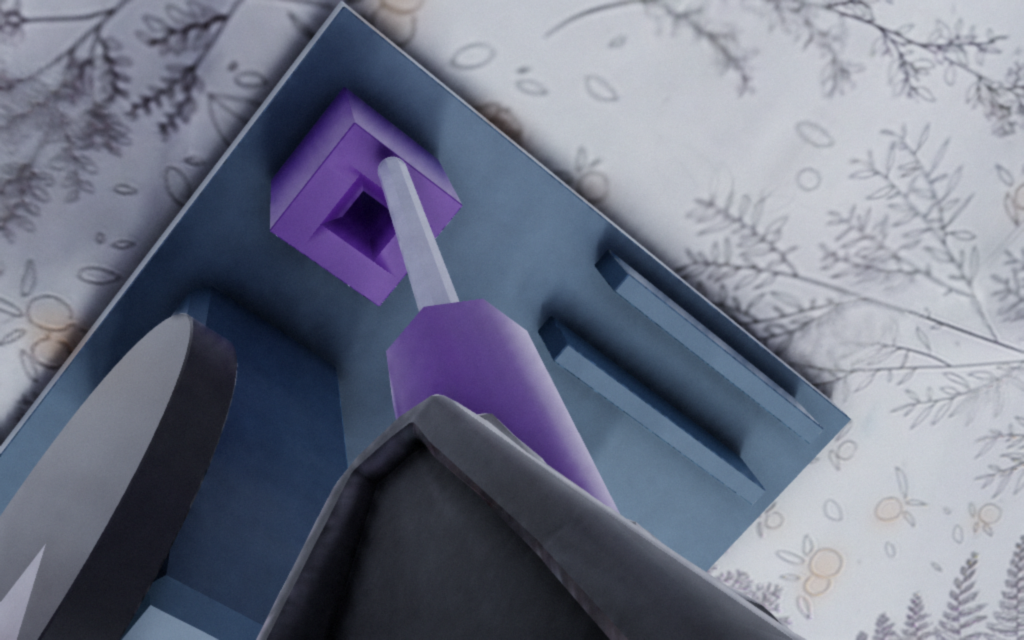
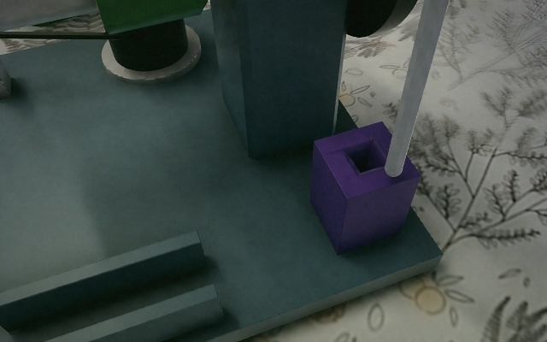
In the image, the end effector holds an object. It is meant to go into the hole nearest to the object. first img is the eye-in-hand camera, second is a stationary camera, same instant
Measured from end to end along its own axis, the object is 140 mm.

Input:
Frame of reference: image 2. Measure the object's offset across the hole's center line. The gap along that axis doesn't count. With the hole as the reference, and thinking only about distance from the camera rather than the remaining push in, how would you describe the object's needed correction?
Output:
Further from the camera

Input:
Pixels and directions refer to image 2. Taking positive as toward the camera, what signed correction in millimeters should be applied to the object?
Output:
-7 mm

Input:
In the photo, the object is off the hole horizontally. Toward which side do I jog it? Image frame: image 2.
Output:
The left side

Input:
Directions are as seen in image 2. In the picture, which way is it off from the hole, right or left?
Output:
right
